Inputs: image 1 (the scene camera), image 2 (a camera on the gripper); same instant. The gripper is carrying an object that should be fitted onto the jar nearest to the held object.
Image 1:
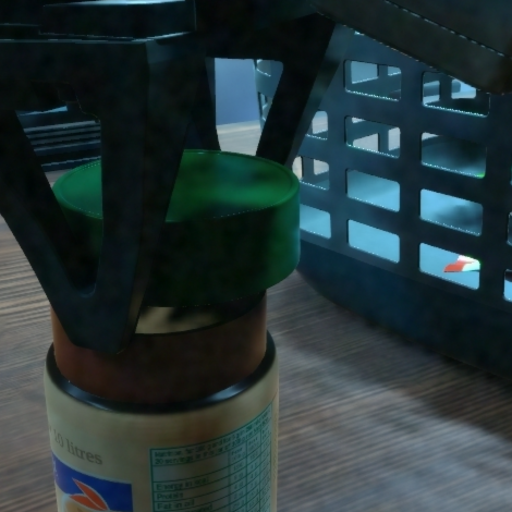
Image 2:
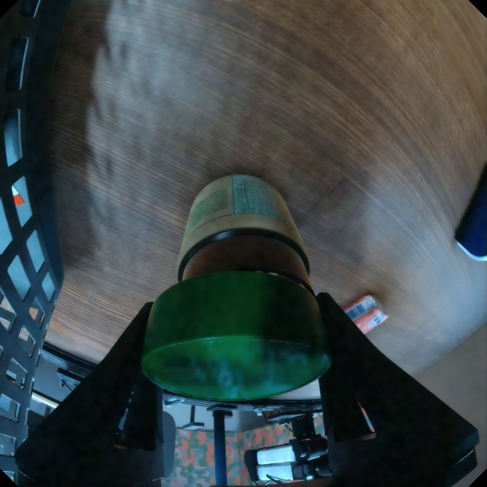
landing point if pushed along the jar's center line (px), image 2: [234, 315]
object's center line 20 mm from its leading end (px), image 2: [237, 378]

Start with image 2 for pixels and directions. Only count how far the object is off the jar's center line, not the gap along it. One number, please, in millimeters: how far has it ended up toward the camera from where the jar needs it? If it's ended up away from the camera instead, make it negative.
+3.4 mm
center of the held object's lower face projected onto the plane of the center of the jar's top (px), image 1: [180, 278]
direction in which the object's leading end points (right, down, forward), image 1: [0.01, 0.93, 0.36]
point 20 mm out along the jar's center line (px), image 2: [251, 361]
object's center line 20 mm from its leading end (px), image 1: [177, 184]
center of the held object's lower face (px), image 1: [179, 253]
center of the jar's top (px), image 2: [247, 318]
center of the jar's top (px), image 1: [159, 283]
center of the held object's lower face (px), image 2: [235, 330]
